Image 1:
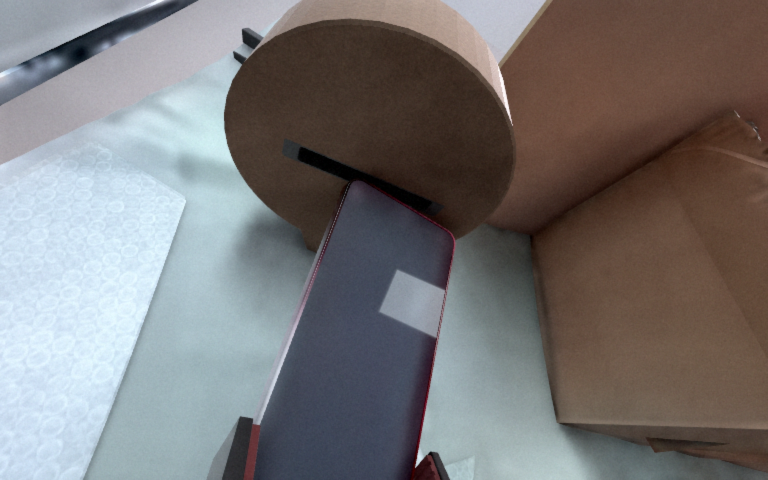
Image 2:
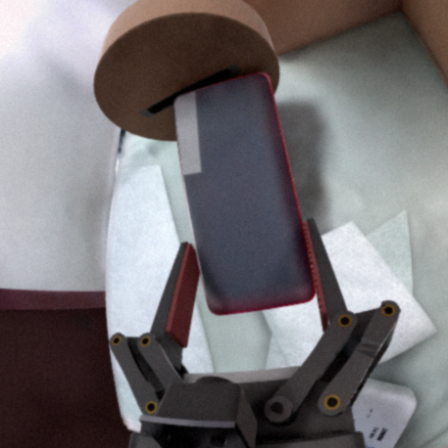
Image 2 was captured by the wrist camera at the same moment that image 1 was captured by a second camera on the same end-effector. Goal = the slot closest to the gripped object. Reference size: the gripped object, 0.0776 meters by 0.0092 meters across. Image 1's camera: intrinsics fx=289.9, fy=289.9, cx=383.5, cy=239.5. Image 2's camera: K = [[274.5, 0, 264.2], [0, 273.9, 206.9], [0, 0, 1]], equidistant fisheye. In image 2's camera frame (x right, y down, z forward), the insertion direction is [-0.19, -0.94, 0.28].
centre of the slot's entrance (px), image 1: (367,181)
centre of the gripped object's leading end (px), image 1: (405,208)
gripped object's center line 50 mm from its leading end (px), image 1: (383,289)
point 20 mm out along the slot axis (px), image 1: (361,209)
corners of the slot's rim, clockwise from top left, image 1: (299,146), (432,202), (424,211), (296,159)
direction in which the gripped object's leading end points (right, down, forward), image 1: [0.26, -0.88, 0.40]
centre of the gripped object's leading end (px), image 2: (219,85)
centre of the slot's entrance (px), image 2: (187,92)
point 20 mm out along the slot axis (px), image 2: (188,111)
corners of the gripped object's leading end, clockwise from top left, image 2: (175,95), (262,70), (264,76), (180,100)
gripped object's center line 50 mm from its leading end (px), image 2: (229,143)
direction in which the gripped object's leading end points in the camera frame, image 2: [-0.20, -0.98, 0.07]
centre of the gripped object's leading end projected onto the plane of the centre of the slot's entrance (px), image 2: (218,81)
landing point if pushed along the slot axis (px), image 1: (406,203)
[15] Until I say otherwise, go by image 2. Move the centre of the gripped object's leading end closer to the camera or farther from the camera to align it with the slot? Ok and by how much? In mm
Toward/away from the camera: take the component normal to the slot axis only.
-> farther, 8.0 mm
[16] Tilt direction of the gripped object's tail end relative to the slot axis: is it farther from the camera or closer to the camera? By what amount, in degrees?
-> farther, 12°
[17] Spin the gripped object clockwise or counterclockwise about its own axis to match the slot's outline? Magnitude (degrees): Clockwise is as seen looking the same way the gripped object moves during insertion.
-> counterclockwise, 11°
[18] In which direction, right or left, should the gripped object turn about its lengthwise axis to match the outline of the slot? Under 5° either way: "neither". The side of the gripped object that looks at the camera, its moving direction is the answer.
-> left
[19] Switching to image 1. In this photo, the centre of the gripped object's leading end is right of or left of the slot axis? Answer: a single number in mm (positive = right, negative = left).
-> 23.7
